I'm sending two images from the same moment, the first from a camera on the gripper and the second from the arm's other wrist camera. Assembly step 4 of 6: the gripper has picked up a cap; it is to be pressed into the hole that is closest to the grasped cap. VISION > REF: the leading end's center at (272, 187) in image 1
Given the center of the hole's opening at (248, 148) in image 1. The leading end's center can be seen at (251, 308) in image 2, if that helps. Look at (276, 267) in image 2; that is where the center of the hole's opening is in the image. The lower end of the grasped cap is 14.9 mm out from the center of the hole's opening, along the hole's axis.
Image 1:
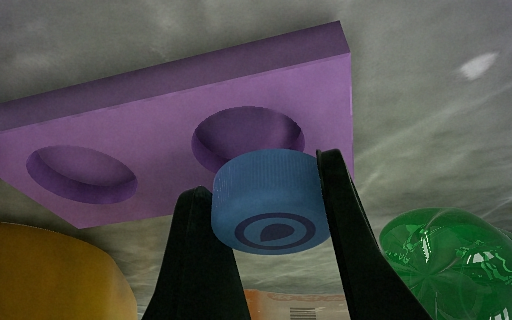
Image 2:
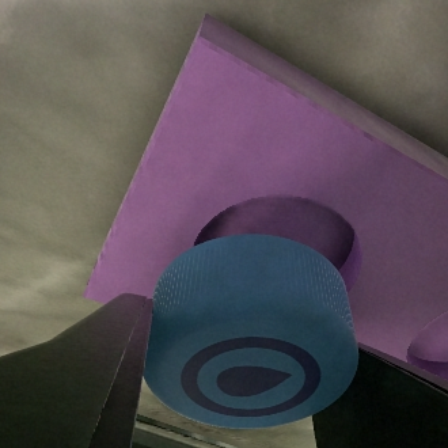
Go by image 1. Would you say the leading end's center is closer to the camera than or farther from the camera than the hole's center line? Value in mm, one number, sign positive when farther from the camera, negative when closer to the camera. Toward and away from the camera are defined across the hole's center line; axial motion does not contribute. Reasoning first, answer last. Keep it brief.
Image 1: leading end at (272, 187), hole at (248, 148)
Image 2: leading end at (251, 308), hole at (276, 267)
Let g be the gap along the axis, d the offset away from image 1's camera, and s the offset to the right in image 1
s ≈ 6.6 mm
In image 1 it looks 11.0 mm out along the axis: 0.77 g + 0.64 d - 0.03 s = 11.0
In image 2 it looks 6.7 mm out along the axis: 0.67 g - 0.52 d - 0.53 s = 6.7
Solving: g = 14.9 mm, d = -0.4 mm
=> -0.4

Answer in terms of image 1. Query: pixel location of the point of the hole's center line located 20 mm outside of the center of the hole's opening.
(249, 204)

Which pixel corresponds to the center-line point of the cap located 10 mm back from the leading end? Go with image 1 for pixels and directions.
(274, 218)

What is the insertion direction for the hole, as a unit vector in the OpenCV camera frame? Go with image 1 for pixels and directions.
[-0.02, -0.79, 0.61]

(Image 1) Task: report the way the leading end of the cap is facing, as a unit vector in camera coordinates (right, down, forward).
[-0.01, -0.78, 0.63]

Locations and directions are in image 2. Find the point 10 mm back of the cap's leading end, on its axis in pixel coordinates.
(251, 357)

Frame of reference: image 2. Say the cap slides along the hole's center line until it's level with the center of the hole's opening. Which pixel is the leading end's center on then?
(250, 252)

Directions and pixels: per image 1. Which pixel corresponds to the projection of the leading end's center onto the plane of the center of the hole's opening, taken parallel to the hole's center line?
(269, 146)

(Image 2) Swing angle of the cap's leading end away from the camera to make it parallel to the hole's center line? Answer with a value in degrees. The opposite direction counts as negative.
1
